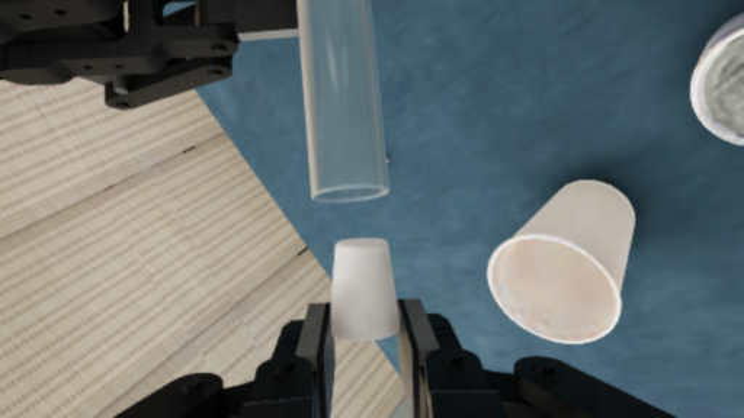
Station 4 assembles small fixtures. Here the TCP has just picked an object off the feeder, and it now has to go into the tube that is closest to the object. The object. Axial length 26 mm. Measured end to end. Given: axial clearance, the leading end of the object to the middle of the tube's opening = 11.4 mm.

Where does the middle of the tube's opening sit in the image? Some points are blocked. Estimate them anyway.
(350, 195)
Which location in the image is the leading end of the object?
(361, 241)
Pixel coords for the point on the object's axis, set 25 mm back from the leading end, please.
(364, 326)
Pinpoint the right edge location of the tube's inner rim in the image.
(385, 192)
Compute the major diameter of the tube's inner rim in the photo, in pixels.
70 px
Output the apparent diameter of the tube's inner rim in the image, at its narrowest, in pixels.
12 px
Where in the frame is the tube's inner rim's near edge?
(349, 189)
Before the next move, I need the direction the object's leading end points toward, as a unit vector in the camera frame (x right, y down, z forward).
[-0.03, -1.00, -0.08]
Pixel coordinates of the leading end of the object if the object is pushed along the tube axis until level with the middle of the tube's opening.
(358, 202)
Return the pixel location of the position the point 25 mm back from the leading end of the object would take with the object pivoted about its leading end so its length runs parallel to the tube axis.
(369, 329)
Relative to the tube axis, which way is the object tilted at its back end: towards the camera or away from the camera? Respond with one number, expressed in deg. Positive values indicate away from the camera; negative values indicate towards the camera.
13
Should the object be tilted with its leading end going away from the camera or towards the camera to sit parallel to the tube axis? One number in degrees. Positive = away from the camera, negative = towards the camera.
13
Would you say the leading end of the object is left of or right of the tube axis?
right
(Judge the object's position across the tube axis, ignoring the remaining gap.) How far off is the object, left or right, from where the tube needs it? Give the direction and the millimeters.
1.9 mm right
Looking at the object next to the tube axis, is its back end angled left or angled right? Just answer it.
left
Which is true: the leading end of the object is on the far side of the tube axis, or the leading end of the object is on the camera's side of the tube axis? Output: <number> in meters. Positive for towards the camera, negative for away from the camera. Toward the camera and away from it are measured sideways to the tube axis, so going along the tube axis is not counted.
-0.0123
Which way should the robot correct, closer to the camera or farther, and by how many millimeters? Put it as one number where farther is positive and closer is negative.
-12.3 mm
